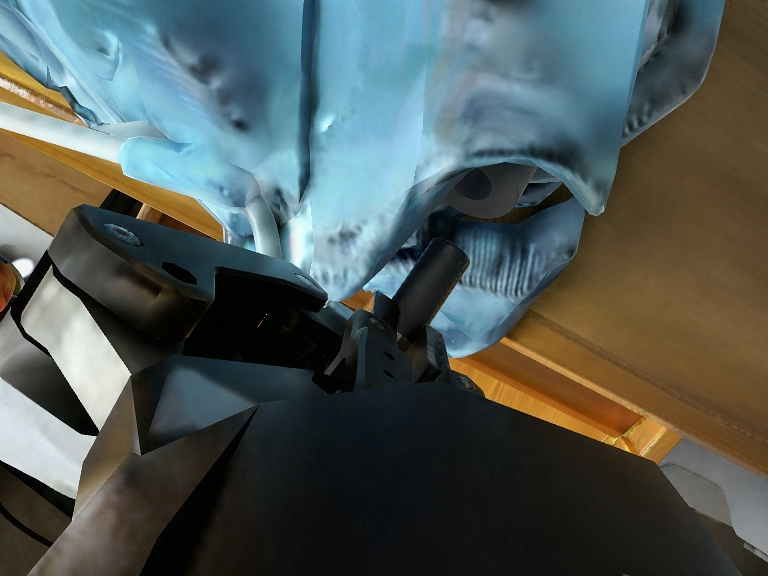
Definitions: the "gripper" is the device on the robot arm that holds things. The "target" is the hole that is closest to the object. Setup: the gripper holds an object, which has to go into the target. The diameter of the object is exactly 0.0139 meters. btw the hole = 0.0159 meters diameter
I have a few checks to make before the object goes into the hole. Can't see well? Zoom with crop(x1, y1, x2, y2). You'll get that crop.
crop(310, 100, 600, 390)
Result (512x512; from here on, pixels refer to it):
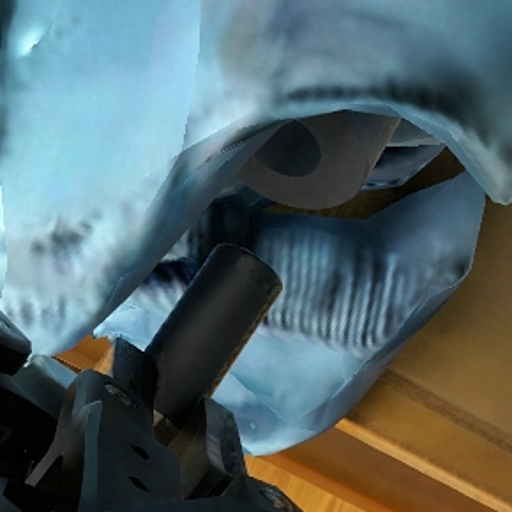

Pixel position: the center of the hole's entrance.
[281, 144]

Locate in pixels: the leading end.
[251, 265]

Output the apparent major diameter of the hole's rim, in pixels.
84 px

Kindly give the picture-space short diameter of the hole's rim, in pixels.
55 px

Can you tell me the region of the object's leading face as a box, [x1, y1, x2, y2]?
[217, 240, 285, 289]

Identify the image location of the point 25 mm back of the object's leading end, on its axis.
[172, 381]

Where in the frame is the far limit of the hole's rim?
[268, 167]

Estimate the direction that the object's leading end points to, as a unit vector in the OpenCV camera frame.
[0.56, -0.80, 0.21]

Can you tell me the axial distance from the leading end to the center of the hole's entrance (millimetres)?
28.4 mm

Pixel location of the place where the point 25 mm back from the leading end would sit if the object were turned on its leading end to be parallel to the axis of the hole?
[184, 374]

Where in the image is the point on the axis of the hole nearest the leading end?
[213, 251]

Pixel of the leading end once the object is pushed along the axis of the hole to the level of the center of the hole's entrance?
[317, 156]

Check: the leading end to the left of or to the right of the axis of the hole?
right

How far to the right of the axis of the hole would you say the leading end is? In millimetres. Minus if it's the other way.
6.8

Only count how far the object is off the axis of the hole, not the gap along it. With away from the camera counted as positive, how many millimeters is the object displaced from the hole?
-2.6 mm

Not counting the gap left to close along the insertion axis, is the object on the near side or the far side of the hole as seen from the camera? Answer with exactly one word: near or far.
near

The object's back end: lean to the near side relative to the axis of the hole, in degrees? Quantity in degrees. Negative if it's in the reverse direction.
-15

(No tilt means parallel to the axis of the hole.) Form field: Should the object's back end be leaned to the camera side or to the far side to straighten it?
The back end should be leaned 15° to the camera side.
